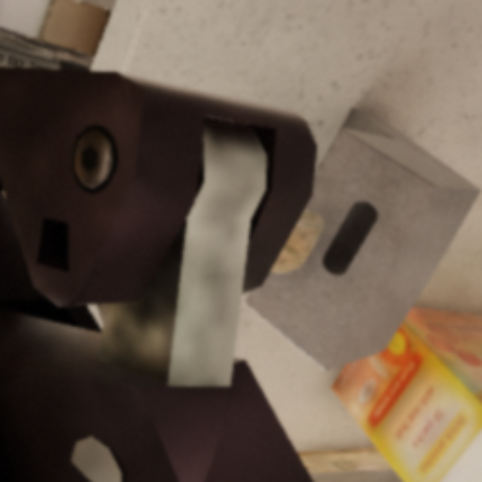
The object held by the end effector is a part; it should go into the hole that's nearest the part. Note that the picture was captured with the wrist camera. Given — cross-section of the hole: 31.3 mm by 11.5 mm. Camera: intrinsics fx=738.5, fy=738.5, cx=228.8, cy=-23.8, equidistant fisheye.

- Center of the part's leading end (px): (311, 243)
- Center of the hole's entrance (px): (349, 238)
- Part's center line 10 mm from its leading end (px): (294, 241)
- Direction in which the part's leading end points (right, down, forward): [0.68, 0.32, 0.66]
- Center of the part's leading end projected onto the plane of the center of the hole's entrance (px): (331, 242)
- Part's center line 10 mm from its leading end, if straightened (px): (297, 243)

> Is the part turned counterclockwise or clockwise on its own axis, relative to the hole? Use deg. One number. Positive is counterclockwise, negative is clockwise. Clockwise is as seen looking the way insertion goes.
-0.1

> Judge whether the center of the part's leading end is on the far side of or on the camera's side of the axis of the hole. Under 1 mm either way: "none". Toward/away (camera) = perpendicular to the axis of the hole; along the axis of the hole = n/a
Far side

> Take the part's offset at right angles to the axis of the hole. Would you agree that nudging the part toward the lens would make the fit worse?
No
